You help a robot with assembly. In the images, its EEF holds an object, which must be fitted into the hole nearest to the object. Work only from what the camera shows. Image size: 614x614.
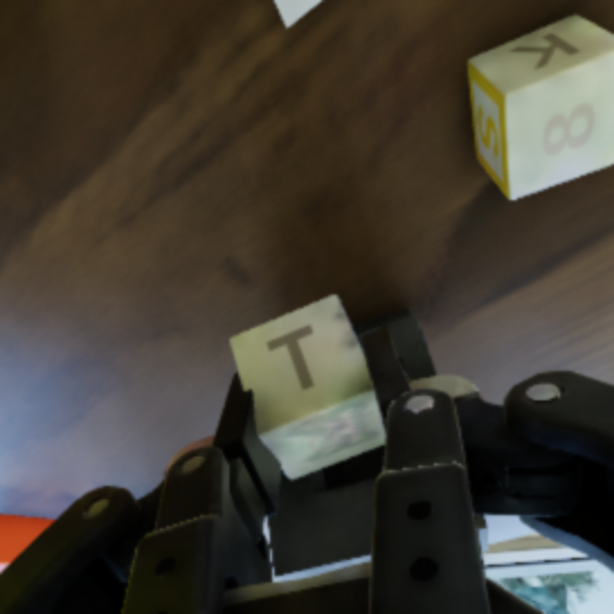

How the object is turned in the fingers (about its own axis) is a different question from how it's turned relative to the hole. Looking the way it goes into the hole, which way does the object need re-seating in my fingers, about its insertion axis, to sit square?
Clockwise
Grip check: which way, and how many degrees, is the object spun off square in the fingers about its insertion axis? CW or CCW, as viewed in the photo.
CCW 9°
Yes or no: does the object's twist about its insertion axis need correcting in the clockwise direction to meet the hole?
Yes
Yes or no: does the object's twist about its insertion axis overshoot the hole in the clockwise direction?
No
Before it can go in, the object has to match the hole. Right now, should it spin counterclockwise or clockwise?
clockwise
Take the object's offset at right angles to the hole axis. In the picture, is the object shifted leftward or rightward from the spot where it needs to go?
It's shifted leftward.
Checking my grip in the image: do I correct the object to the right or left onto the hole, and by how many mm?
Right, 8.9 mm
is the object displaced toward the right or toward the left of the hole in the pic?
toward the left
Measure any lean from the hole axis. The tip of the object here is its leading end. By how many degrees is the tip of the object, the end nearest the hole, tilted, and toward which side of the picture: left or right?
5° to the left
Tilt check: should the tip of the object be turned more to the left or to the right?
right
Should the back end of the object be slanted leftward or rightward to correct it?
It should be slanted leftward.
